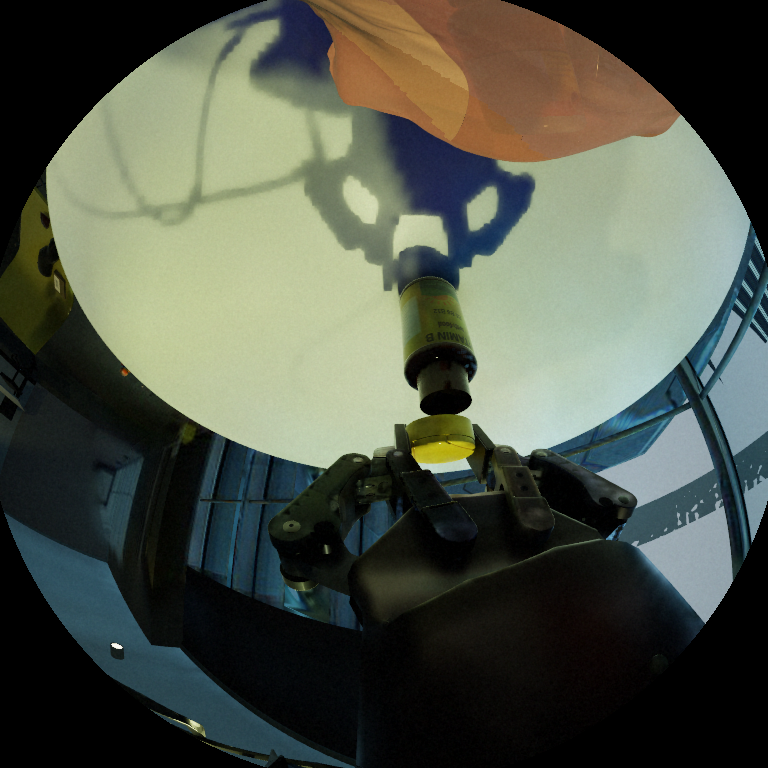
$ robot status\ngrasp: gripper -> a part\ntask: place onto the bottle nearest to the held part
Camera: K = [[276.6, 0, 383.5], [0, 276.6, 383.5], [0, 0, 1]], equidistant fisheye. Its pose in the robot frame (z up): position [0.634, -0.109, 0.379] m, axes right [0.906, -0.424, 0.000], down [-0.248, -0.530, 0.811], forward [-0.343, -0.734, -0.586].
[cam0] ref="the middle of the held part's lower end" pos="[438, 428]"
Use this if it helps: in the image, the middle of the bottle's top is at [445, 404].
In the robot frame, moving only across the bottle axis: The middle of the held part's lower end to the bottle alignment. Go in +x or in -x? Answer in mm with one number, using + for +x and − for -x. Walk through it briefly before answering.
Move right ≈ 6.1 mm, along [0.98, -0.20, 0.00]
Move away from the camera ≈ -1.5 mm, along [-0.20, -0.98, 0.00]
x: 6.1 × 0.98 + -1.5 × -0.2 = 6.3 mm
Final answer: 6.3
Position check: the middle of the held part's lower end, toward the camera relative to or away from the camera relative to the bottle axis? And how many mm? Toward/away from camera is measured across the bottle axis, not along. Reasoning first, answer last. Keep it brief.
Leading end at [438, 428], bottle at [445, 404]
Gap along the axis ≈ 14.7 mm
Pushed straight on, it lands at [436, 406]
Its miss has a component of 1.3 px away from the camera
Scale that way ≈ 0.83 px/mm
Offset = 1.3 / 0.83 = 1.6 mm
Final answer: Away, 1.6 mm
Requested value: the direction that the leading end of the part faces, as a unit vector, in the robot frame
[0.03, 0.09, -1.00]
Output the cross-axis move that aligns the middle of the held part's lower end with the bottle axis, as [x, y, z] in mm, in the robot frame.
[6.3, 0.3, 0.0]
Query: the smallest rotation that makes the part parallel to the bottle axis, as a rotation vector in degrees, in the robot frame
[-5, 2, 0]
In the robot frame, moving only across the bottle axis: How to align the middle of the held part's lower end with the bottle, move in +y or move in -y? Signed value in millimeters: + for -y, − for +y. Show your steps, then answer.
Move right ≈ 6.1 mm, along [0.98, -0.20, 0.00]
Move away from the camera ≈ -1.5 mm, along [-0.20, -0.98, 0.00]
y: 6.1 × -0.2 + -1.5 × -0.98 = 0.2 mm
Final answer: -0.2
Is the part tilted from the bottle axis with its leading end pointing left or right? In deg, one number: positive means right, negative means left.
1
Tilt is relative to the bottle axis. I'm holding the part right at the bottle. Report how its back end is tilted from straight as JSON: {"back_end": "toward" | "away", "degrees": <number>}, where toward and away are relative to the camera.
{"back_end": "away", "degrees": 5}
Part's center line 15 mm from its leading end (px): [440, 452]
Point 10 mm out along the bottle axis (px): [447, 418]
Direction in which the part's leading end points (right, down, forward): [-0.01, -0.86, 0.51]
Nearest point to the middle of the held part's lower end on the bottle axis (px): [448, 425]
